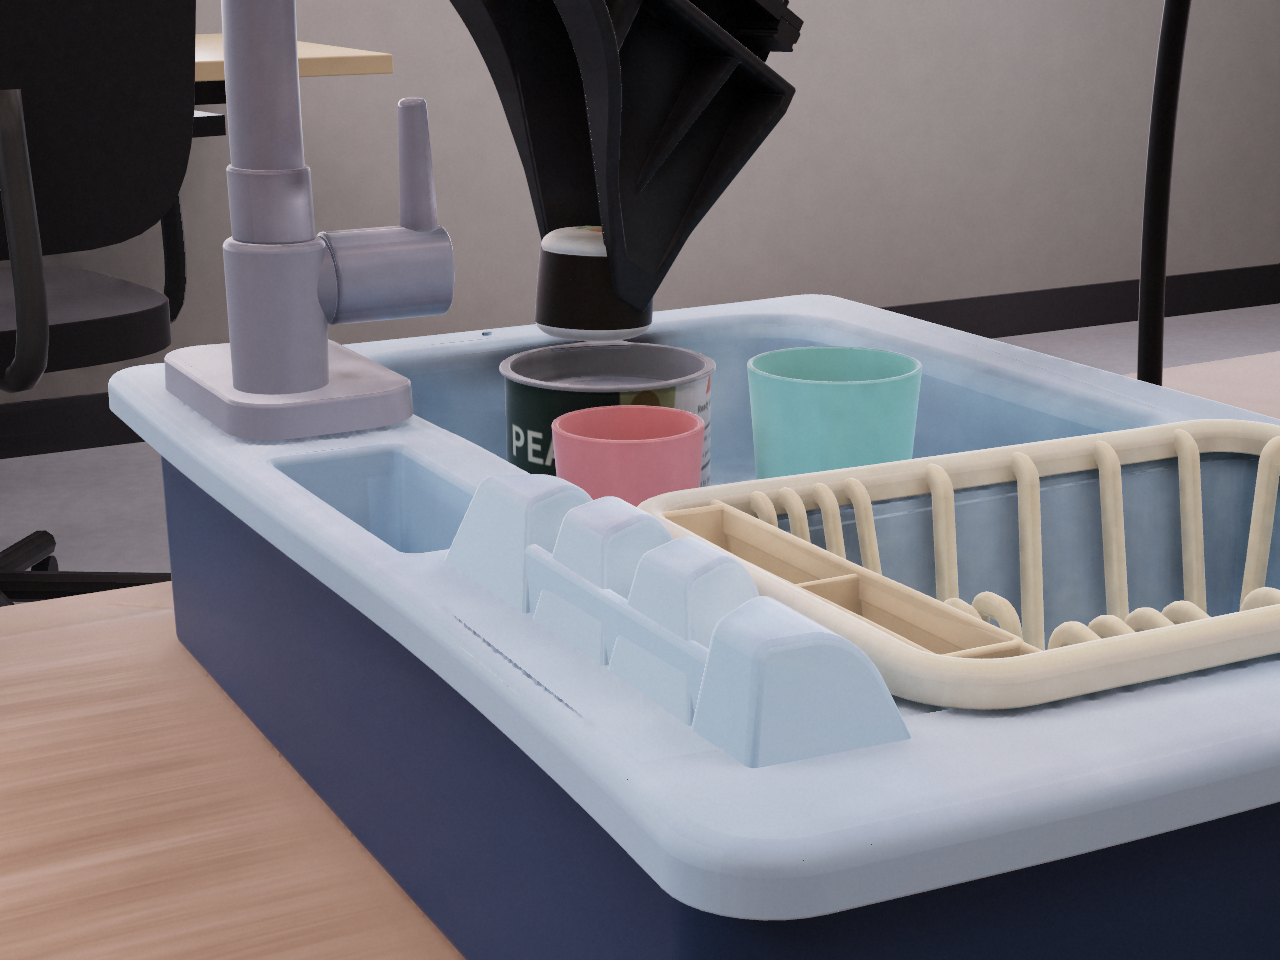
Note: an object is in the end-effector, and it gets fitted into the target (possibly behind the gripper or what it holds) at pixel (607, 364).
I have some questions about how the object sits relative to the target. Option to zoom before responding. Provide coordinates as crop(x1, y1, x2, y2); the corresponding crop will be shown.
crop(390, 50, 810, 470)
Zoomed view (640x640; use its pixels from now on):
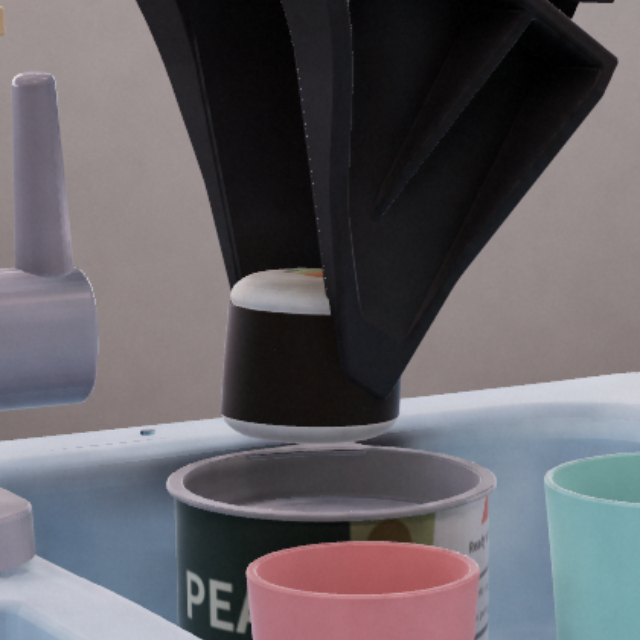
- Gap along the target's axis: 9.0 mm
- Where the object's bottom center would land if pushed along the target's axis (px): (309,480)
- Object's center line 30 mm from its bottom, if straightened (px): (306,288)
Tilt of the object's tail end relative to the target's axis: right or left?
Right
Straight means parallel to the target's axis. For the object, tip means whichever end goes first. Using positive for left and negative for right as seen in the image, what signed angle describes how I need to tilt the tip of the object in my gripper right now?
-3°
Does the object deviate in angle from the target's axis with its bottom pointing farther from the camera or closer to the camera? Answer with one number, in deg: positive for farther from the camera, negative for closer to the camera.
-3
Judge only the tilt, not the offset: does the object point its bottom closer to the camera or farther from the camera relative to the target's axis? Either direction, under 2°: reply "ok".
Closer
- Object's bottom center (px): (308,437)
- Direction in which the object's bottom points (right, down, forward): [-0.05, 0.97, 0.22]
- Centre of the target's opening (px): (331,479)
